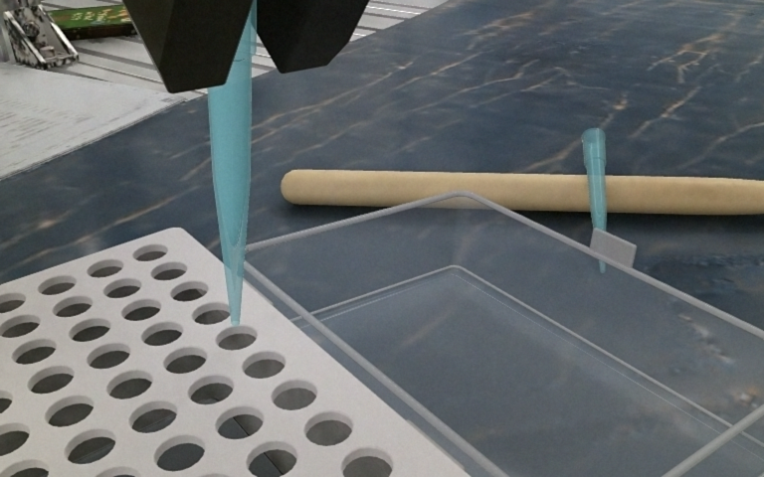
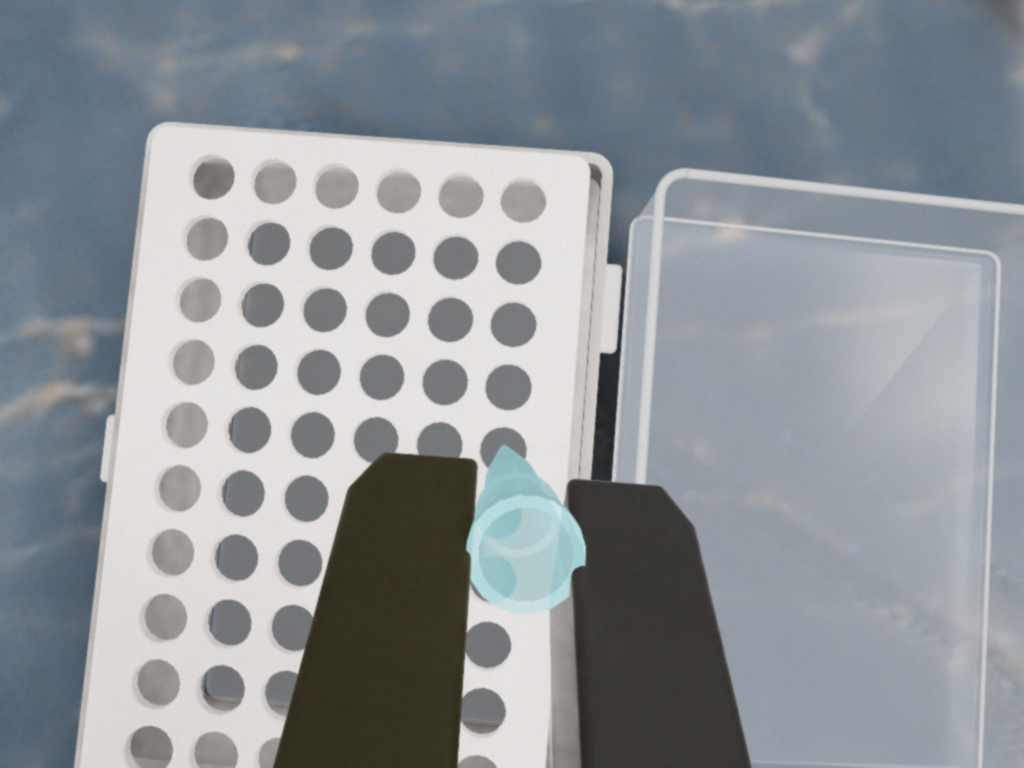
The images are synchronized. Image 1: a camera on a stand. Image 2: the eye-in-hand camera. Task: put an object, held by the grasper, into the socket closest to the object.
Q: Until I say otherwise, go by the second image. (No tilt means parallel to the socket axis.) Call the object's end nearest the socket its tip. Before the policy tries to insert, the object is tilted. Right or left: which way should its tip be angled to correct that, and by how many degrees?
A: Right, 3 degrees

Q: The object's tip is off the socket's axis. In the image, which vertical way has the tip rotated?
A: Up

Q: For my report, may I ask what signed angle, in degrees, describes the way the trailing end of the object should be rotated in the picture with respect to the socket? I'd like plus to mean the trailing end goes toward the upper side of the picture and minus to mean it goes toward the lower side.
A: +6°

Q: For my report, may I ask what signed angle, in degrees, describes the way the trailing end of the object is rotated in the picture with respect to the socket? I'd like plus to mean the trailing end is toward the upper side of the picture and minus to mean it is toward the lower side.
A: -6°
